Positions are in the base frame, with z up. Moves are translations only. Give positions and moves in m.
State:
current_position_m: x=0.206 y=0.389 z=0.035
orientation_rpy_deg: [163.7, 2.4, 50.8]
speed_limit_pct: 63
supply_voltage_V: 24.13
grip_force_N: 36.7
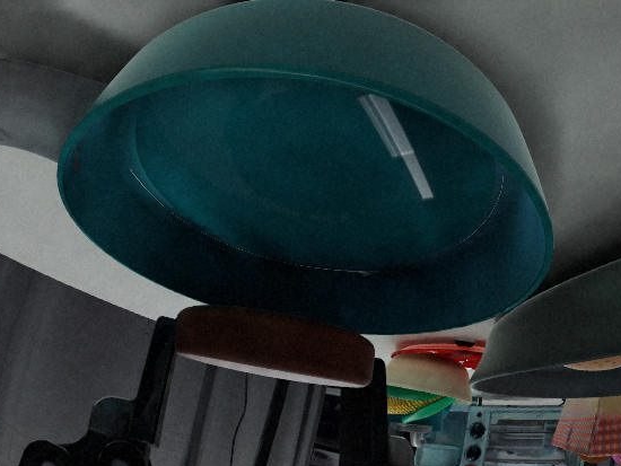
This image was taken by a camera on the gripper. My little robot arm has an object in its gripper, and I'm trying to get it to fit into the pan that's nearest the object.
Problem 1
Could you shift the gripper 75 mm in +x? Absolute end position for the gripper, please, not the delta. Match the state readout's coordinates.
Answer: x=0.281 y=0.389 z=0.035

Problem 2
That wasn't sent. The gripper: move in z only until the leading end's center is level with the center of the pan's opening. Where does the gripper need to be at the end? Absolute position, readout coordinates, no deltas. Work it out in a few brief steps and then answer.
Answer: Now at x=0.206 y=0.389 z=0.035
Move by x=0.000 y=0.000 z=-0.008
x: 0.206 + 0.000 = 0.206
y: 0.389 + 0.000 = 0.389
z: 0.035 - 0.008 = 0.027
=> x=0.206 y=0.389 z=0.027
